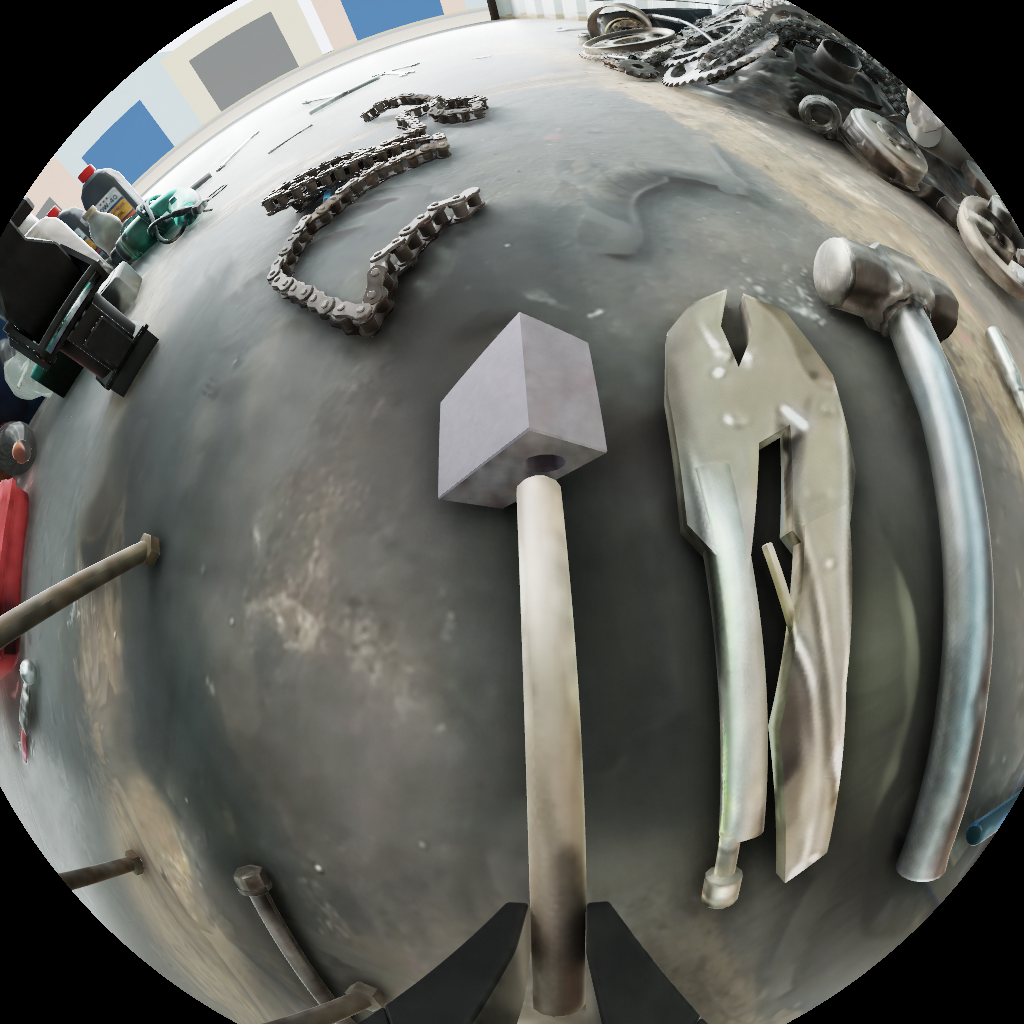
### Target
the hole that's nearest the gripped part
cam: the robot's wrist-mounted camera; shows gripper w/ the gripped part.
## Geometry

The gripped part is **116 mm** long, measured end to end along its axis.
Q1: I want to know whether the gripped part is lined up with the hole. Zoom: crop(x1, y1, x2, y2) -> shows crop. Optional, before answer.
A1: crop(390, 330, 720, 660)
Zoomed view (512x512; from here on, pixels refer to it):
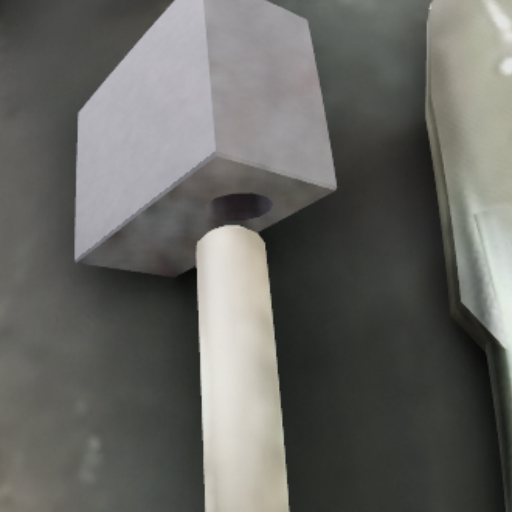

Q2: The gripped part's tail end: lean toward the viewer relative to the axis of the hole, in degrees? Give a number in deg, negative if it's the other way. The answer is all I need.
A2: 13

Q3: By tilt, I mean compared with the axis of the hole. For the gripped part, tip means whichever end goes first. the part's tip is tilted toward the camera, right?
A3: no

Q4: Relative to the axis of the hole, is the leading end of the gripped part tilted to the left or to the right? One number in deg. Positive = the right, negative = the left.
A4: 0

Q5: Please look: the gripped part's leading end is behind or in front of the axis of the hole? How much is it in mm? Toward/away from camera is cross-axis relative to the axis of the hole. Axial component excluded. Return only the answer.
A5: in front, 7.3 mm

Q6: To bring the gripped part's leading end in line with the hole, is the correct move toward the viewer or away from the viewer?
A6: away

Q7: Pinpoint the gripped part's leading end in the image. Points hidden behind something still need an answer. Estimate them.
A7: (229, 240)

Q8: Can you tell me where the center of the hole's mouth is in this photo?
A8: (238, 207)

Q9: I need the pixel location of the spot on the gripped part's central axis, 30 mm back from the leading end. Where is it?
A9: (243, 440)

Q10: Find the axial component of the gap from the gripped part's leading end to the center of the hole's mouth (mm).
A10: 8.3 mm

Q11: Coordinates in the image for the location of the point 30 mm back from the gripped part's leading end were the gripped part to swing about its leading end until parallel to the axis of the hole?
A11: (243, 448)

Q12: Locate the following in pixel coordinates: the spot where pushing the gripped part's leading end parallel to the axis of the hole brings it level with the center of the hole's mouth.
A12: (225, 189)

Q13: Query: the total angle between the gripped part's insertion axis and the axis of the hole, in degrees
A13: 13 degrees
